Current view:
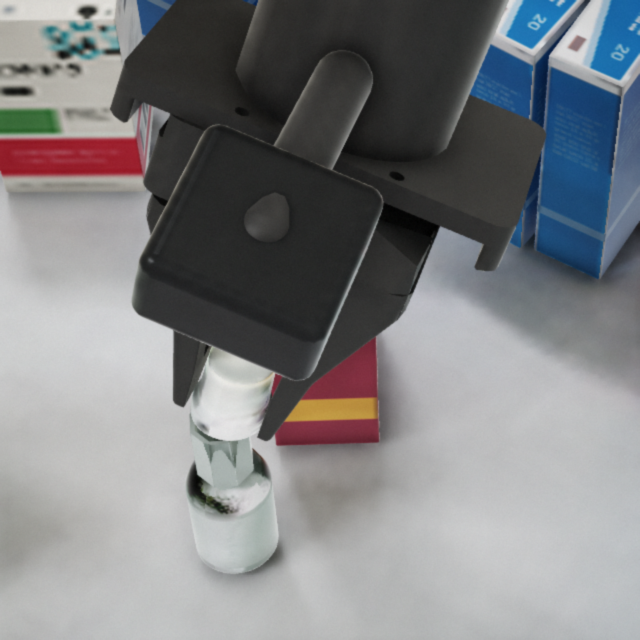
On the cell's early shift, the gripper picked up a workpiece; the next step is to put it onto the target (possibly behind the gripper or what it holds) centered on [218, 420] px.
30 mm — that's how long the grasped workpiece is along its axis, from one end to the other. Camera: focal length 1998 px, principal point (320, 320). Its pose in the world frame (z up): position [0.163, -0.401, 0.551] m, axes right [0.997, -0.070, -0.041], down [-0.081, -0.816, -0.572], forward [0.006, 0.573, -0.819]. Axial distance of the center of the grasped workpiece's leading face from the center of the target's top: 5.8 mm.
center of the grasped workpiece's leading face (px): (229, 410)
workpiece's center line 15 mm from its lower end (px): (236, 384)
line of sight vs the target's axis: 32°
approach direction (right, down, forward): [0.04, 0.57, 0.82]
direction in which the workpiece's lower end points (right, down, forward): [-0.17, 0.51, 0.84]
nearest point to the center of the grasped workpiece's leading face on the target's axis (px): (216, 409)
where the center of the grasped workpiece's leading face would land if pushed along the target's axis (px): (231, 421)
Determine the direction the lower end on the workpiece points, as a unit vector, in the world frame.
[-0.20, 0.08, -0.98]
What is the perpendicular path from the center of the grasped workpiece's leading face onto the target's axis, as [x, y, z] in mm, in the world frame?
[-3.5, 0.5, 0.0]
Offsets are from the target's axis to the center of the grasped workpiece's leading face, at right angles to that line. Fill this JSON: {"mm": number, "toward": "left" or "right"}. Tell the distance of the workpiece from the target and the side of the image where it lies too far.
{"mm": 3.4, "toward": "right"}
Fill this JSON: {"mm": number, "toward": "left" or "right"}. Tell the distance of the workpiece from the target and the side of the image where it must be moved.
{"mm": 3.4, "toward": "left"}
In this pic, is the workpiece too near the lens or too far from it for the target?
Too near
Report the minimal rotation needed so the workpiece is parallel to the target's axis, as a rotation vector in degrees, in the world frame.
[-4, -12, 0]
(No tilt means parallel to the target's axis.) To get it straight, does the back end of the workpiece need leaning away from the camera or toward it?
Away from the camera
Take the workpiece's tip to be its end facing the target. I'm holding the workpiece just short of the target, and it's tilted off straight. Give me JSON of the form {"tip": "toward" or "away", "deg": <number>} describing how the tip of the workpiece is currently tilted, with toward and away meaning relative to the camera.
{"tip": "away", "deg": 5}
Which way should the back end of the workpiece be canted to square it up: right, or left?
It should be canted left.
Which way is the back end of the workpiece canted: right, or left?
It's canted right.
